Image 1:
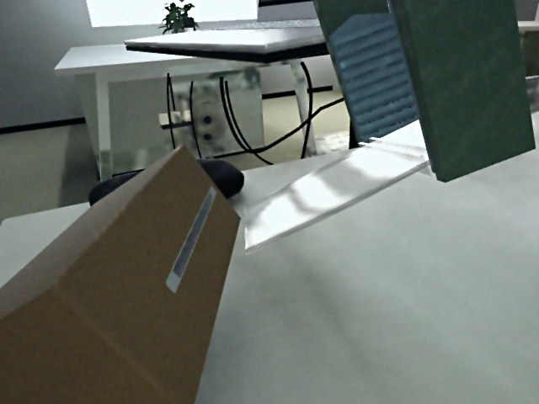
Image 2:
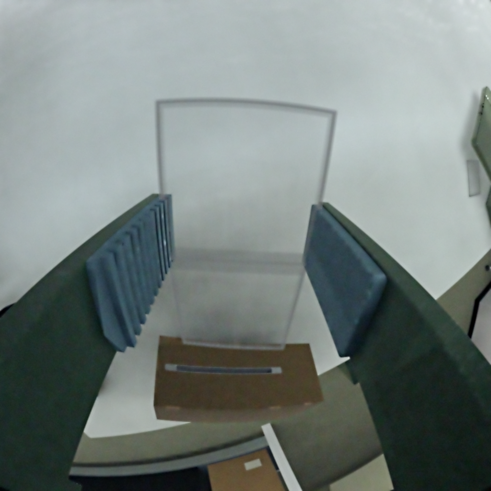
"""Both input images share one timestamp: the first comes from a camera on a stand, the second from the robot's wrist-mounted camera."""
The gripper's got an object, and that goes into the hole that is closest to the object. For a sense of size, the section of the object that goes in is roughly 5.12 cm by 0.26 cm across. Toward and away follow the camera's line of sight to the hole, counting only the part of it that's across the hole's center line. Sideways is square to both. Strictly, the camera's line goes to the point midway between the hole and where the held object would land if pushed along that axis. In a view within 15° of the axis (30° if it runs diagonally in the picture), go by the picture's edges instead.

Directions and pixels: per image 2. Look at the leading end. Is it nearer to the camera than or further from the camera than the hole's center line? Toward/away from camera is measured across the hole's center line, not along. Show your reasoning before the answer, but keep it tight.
Image 2: leading end at [233, 347], hole at [226, 370]
Image 1: leading end at [243, 227], hole at [197, 227]
Let g be the gap along the axis, d the offset away from image 2's camera, and s the offset to the right in image 2
s ≈ -3.1 mm
In image 2 it looks 11.8 mm out along the axis: 0.41 g + 0.91 d + 0.03 s = 11.8
In image 1 it looks 12.4 mm out along the axis: 0.89 g - 0.11 d - 0.43 s = 12.4
Solving: g = 13.3 mm, d = 7.1 mm
=> Further
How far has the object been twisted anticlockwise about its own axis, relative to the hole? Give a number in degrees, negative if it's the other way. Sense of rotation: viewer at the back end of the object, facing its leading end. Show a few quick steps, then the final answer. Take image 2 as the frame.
Across its leading end, its midline runs from [184, 343] to [282, 349]
Matched to the hole, that would run from [183, 349] to [281, 343]
So it's rolled about 8° clockwise
=> -8
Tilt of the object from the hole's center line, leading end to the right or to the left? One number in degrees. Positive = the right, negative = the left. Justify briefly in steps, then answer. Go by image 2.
Leading end at [233, 347]
50 mm back along its center line: [236, 270]
If it were straight, that would be at [268, 285]
The difference has a component of 35.2 px to the left
At about 2.81 px/mm, that's 35.2 / 2.81 = 12.5 mm
Its back end leans asin(12.5 / 50) = 14° that way, so its leading end points to the right
=> 14
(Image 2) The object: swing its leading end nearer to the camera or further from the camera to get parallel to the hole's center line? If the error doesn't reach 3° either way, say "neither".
neither
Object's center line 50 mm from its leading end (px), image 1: [383, 157]
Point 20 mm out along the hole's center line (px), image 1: [247, 197]
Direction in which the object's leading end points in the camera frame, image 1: [-0.90, 0.45, 0.02]
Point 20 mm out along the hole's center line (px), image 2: [235, 356]
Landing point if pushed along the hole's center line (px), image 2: [227, 357]
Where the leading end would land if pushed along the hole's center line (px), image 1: [210, 246]
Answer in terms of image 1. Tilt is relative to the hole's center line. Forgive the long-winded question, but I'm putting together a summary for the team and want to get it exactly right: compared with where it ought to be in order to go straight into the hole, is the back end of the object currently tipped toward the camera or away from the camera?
Away
